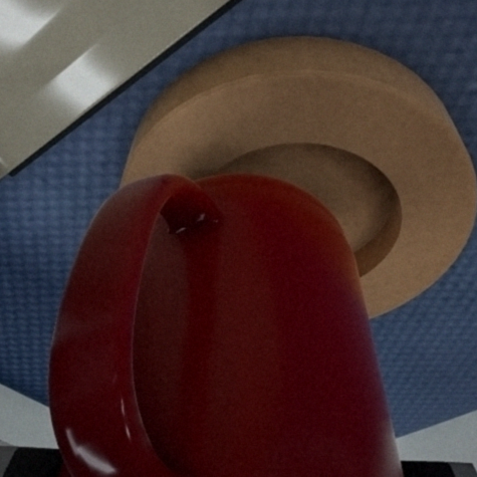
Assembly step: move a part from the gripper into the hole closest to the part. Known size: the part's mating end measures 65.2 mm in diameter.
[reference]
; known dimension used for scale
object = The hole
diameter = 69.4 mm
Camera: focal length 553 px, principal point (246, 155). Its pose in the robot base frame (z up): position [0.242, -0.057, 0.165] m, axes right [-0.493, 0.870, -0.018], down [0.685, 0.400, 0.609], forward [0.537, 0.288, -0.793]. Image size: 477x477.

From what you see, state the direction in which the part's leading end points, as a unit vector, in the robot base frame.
[0.02, 0.02, -1.00]
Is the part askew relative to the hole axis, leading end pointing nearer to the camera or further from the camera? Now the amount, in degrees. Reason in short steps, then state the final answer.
Leading end at (241, 251)
50 mm back along its center line: (235, 412)
If it were straight, that would be at (236, 416)
The difference has a component of 3.4 px nearer to the camera
At about 2.25 px/mm, that's 3.4 / 2.25 = 1.5 mm
Its rear end leans asin(1.5 / 50) = 2° that way, so its leading end points further from the camera
Answer: Further, 2°
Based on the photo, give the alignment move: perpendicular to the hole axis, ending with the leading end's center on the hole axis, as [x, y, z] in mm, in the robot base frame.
[-2.7, 18.2, 0.0]
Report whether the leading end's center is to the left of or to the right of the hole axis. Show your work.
Leading end at (241, 251), hole at (295, 227)
Gap along the axis ≈ 17.2 mm
Pushed straight in, it lands at (243, 212)
Its miss has a component of 51.6 px to the left
Scale that way ≈ 3.06 px/mm
Offset = 51.6 / 3.06 = 16.9 mm
Answer: Left
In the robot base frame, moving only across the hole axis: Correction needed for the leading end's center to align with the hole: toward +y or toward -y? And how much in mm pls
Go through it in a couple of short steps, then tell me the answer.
Move to the right ≈ 16.9 mm, along [-0.53, 0.85, 0.00]
Move further from the camera ≈ 7.3 mm, along [0.85, 0.53, 0.00]
y: 16.9 × 0.85 + 7.3 × 0.53 = 18.2 mm
Answer: +y, 18.2 mm
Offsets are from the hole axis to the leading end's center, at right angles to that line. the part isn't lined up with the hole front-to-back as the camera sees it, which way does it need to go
back, away from the camera
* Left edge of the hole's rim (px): (190, 229)
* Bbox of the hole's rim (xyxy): [190, 142, 401, 294]
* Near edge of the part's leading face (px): (236, 170)
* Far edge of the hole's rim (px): (294, 294)
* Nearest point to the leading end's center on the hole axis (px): (298, 267)
